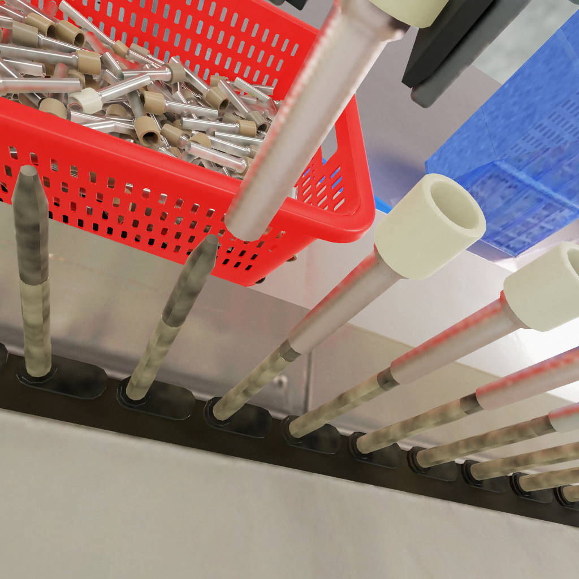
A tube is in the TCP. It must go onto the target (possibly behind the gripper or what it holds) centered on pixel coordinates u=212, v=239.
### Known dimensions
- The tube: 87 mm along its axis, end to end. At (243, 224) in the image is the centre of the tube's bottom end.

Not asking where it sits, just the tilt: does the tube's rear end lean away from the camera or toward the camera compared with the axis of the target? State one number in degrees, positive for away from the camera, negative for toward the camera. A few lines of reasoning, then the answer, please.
If it were straight, the tube would be seen about 45° from end-on
It's seen about 46° from end-on
Its rear end leans 46 - 45 = 1° away from the camera, so its lower end points toward the camera
Final answer: 1
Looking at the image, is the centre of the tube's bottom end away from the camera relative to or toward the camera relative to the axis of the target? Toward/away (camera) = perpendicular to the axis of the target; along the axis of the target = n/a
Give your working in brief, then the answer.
Lower end at (243, 224), target at (212, 239)
Gap along the axis ≈ 9.9 mm
Pushed straight on, it lands at (232, 244)
Its miss has a component of 5.1 px away from the camera
Scale that way ≈ 2.44 px/mm
Offset = 5.1 / 2.44 = 2.1 mm
Final answer: away
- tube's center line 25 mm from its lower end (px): (280, 161)
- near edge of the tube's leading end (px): (237, 238)
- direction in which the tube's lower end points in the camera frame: [-0.44, 0.51, 0.74]
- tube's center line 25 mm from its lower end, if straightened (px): (280, 161)
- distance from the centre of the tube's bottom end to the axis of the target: 6.4 mm
